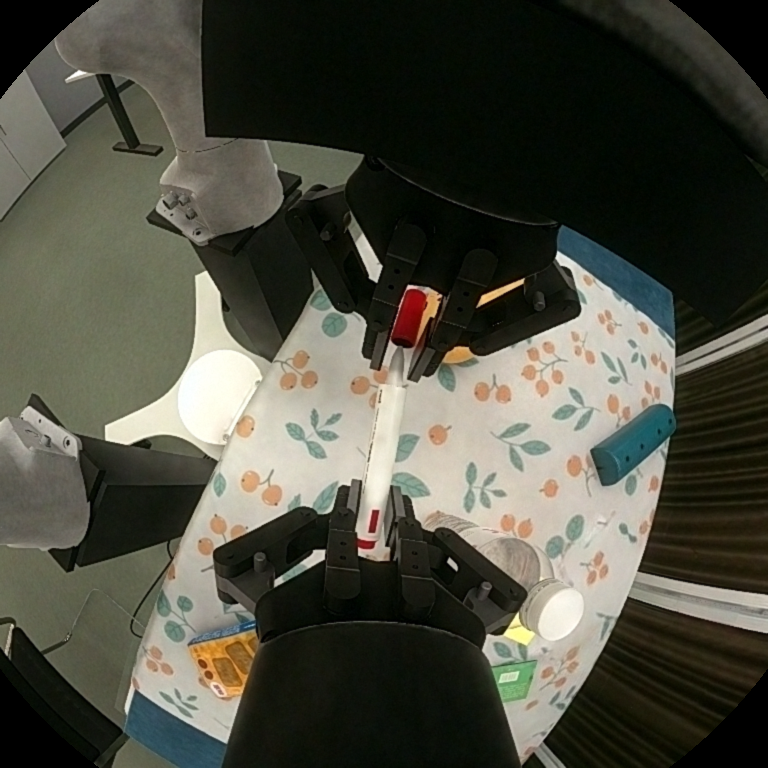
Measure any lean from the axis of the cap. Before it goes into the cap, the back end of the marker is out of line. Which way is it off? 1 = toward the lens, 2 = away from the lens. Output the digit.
2

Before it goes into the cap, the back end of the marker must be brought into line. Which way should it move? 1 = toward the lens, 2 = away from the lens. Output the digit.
1

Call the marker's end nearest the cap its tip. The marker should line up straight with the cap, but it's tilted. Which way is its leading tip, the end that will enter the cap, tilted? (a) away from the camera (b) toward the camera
b

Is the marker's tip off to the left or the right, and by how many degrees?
The left, 6°

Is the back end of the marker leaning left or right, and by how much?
Right, 6°
